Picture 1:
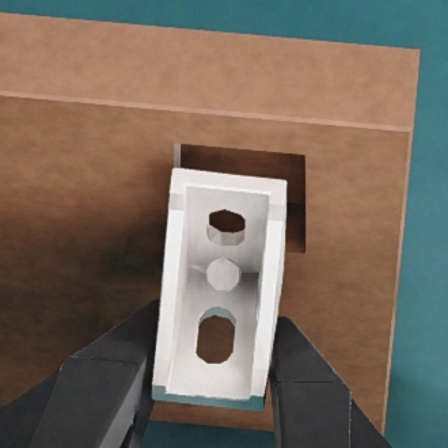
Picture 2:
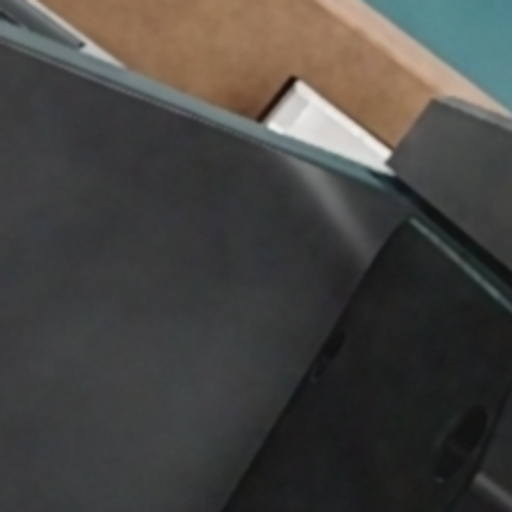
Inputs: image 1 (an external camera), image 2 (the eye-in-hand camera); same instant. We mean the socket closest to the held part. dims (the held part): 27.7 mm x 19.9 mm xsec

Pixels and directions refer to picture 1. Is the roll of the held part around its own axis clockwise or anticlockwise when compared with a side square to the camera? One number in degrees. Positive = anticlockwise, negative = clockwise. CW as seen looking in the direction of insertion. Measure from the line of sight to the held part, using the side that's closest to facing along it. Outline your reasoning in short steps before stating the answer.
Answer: Across its leading end, its midline runs from [168, 214] to [286, 226]
Square to the camera, that would run from [168, 212] to [286, 228]
So it's rolled about 3° anticlockwise
So: +3

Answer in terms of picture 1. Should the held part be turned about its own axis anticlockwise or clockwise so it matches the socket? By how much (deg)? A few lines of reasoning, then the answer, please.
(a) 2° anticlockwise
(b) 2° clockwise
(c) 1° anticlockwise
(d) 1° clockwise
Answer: Across its leading end, its midline runs from [168, 214] to [286, 226]
Matched to the socket, that would run from [168, 215] to [286, 225]
So it's rolled about 2° clockwise
So: a

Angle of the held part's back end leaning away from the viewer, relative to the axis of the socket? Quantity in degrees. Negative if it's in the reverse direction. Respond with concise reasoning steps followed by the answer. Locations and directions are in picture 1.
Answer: Leading end at [227, 220]
20 mm back along its center line: [214, 322]
If it were straight, that would be at [213, 323]
The difference has a component of 1.3 px toward the viewer
At about 3.06 px/mm, that's 1.3 / 3.06 = 0.4 mm
Its back end leans asin(0.4 / 20) = 1° that way, so its leading end points away from the viewer
So: -1

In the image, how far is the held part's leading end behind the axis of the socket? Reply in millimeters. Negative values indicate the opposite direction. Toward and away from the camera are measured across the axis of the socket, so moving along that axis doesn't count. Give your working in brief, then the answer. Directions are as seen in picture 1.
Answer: Picture 1: leading end at [227, 220], socket at [239, 199]
Picture 2: leading end at [289, 208], socket at [289, 214]
Let g be the gap along the axis, d the offset away from picture 1's camera, and s the offset to the right in picture 1
s ≈ -1.5 mm
In picture 1 it looks 3.7 mm out along the axis: 0.84 g + 0.54 d = 3.7
In picture 2 it looks -0.7 mm out along the axis: 0.35 g + 0.82 d + 0.46 s = -0.7
Solving: g = 6.1 mm, d = -2.6 mm
So: -2.6
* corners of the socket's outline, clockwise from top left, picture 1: [170, 142], [309, 155], [305, 253], [173, 241]
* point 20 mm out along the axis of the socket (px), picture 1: [226, 301]
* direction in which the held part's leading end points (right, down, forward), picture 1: [0.10, -0.83, 0.56]
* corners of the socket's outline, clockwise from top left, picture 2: [287, 70], [430, 175], [291, 345], [153, 251]
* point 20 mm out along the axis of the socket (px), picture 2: [278, 271]
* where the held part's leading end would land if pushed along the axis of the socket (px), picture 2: [292, 192]
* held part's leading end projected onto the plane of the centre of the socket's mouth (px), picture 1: [231, 190]
